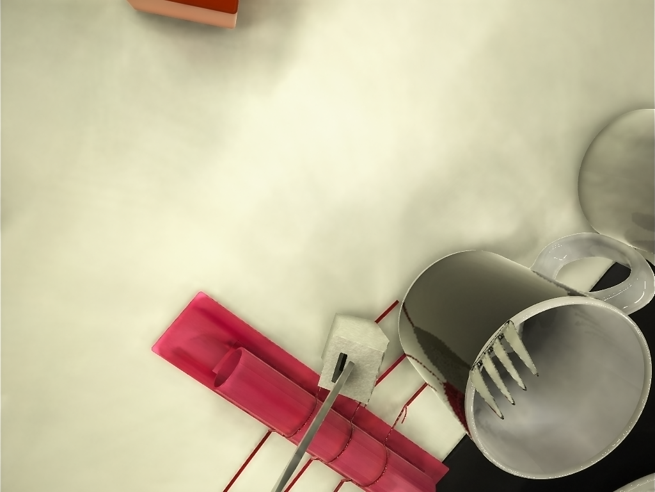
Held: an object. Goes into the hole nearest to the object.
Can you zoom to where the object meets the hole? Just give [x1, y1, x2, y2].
[290, 330, 390, 430]
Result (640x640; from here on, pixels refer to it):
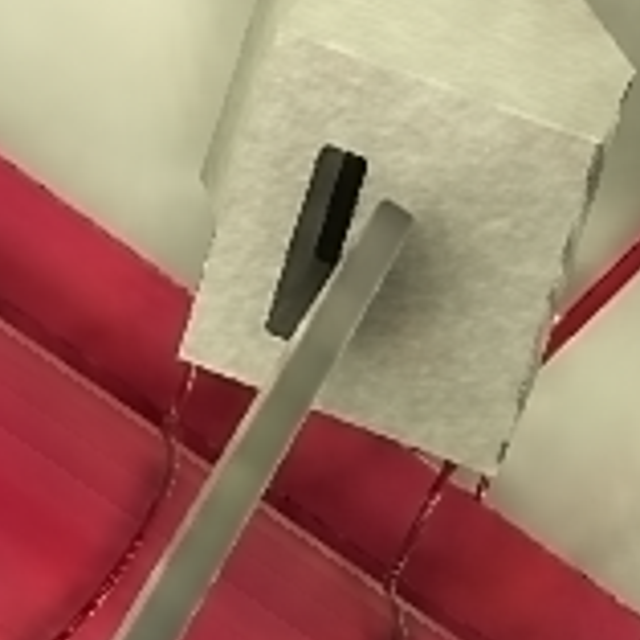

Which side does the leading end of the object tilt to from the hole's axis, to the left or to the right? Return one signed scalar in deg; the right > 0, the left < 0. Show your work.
Leading end at (358, 271)
50 mm back along its center line: (234, 484)
If it were straight, that would be at (225, 485)
The difference has a component of 8.9 px to the right
At about 14.73 px/mm, that's 8.9 / 14.73 = 0.6 mm
Its rear end leans asin(0.6 / 50) = 1° that way, so its leading end points to the left
=> -1

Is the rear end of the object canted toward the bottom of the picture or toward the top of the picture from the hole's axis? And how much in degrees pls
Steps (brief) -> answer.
Leading end at (358, 271)
50 mm back along its center line: (234, 484)
If it were straight, that would be at (225, 485)
The difference has a component of 1.9 px toward the top of the picture
At about 14.8 px/mm, that's 1.9 / 14.8 = 0.1 mm
Its rear end leans asin(0.1 / 50) = 0° that way
=> 0°

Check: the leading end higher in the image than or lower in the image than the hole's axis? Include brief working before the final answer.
Leading end at (358, 271), hole at (316, 246)
Gap along the axis ≈ 0.5 mm
Pushed straight in, it lands at (359, 269)
Its miss has a component of 20.8 px toward the bottom of the picture
Scale that way ≈ 12.31 px/mm
Offset = 20.8 / 12.31 = 1.7 mm
=> Lower

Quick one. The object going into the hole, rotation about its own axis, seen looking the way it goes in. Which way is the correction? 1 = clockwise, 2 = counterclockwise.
2

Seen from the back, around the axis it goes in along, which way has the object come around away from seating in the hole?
Clockwise

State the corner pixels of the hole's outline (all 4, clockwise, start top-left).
(321, 141), (370, 159), (311, 349), (262, 331)

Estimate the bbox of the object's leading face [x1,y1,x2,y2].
[300, 195, 416, 346]

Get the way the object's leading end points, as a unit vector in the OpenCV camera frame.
[0.20, -0.06, 0.98]

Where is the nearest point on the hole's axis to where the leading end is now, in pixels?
(315, 247)
